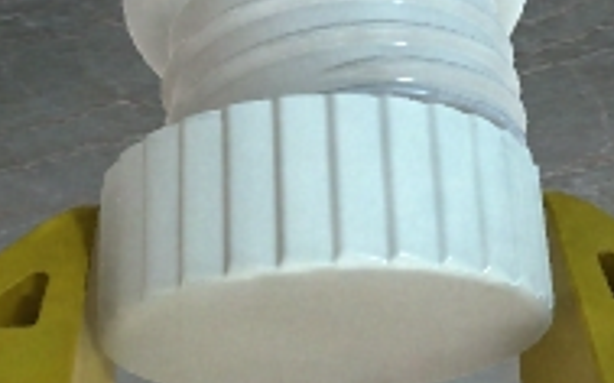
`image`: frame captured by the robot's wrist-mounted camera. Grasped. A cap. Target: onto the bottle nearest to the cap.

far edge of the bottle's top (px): (358, 249)
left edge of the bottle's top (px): (172, 206)
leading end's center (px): (324, 198)
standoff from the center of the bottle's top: 2.5 mm
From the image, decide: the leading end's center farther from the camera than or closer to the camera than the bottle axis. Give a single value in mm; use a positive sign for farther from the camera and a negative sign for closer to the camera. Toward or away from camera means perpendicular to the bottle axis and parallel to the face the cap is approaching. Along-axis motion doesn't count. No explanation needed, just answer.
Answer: -3.2
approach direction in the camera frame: [-0.14, -0.90, 0.41]
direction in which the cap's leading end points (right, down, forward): [-0.08, -0.91, 0.41]
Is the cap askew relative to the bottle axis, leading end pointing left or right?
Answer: right
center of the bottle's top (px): (352, 184)
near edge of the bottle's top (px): (344, 97)
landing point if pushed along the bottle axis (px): (321, 174)
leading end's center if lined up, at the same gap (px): (355, 207)
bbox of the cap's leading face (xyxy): [102, 93, 537, 272]
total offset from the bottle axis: 4.4 mm
